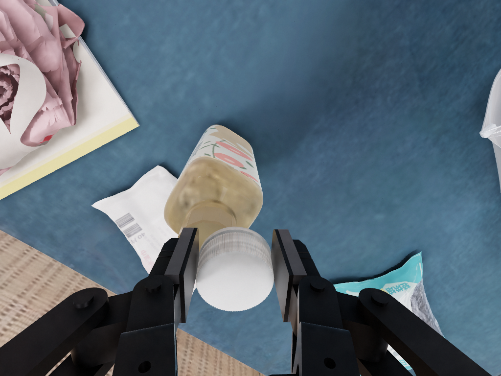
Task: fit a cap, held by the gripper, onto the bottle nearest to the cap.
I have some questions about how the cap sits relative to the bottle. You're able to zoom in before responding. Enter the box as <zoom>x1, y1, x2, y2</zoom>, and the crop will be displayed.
<zoom>170, 130, 360, 320</zoom>
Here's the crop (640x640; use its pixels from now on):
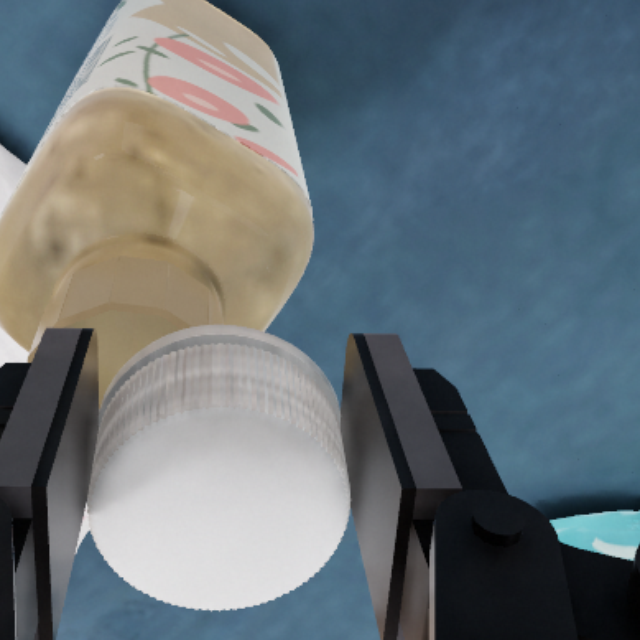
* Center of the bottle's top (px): (126, 390)
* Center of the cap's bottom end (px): (219, 429)
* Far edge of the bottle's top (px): (121, 470)
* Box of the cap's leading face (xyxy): [97, 323, 339, 525]
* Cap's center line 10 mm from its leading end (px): (220, 472)
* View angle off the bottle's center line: 36°
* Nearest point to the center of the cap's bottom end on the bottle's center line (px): (122, 411)
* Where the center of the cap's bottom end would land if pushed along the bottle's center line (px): (219, 408)

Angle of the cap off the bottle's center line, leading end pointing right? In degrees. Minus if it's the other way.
0

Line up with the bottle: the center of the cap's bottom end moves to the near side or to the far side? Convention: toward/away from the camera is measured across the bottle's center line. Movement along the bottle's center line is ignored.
Near side

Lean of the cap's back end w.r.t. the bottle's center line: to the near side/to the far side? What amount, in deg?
1° to the near side
